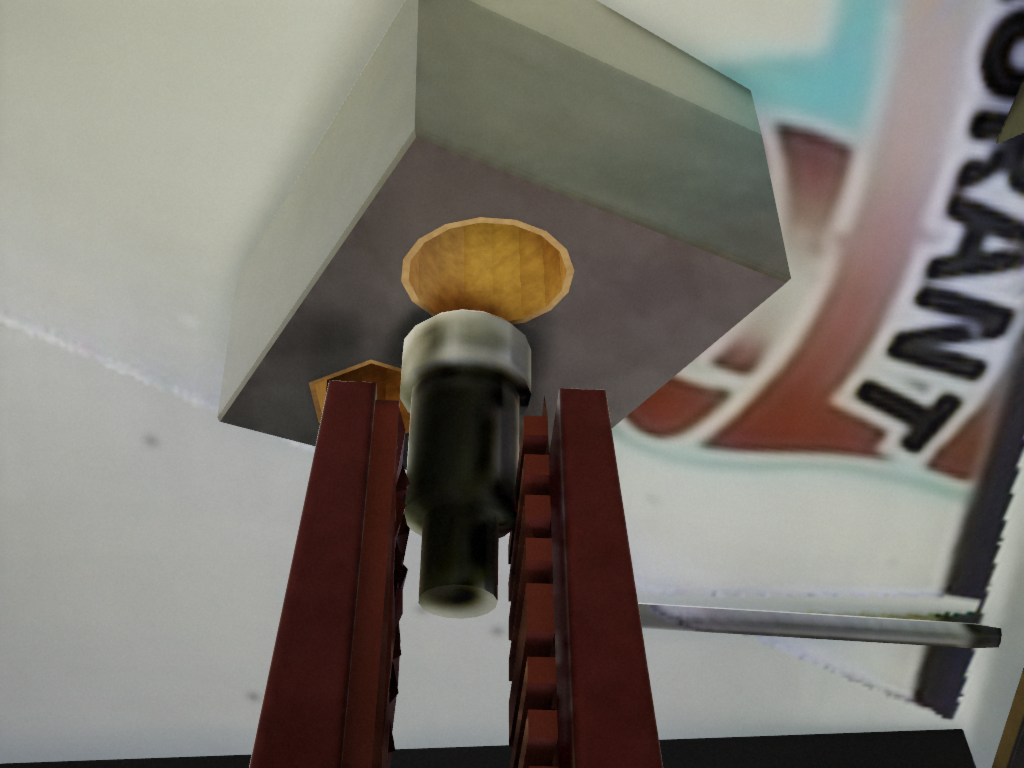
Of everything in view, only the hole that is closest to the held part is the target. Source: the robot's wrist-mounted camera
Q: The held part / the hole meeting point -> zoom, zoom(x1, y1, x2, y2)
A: zoom(150, 50, 730, 630)
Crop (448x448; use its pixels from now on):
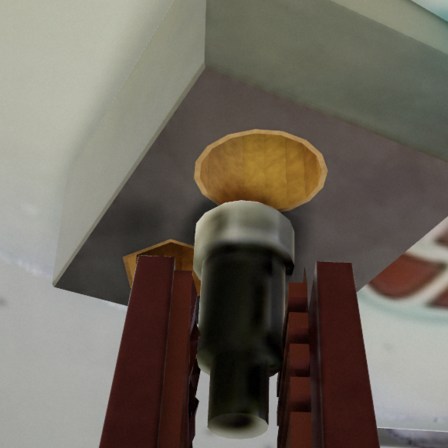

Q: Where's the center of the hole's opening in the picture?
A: (260, 174)

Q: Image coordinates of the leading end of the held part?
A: (244, 226)

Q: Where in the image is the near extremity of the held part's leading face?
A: (244, 194)

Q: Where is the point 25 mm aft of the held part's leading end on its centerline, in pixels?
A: (238, 403)

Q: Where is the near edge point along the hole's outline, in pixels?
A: (260, 133)

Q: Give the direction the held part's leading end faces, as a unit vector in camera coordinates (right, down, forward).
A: [0.01, -0.81, 0.58]

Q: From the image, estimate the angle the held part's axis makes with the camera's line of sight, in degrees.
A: 52.5°

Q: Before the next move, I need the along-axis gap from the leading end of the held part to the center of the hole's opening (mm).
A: 2.9 mm

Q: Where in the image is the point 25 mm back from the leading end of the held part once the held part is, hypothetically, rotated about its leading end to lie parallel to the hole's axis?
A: (245, 405)

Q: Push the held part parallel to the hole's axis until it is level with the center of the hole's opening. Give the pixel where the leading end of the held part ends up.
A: (244, 208)

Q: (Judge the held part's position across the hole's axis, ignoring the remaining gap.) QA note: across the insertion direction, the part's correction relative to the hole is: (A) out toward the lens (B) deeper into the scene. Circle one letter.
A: A

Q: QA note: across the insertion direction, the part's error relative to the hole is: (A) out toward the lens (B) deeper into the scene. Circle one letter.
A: B

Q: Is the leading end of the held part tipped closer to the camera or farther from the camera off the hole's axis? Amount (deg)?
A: farther, 1.3°

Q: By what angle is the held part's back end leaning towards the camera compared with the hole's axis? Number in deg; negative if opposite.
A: +1.3
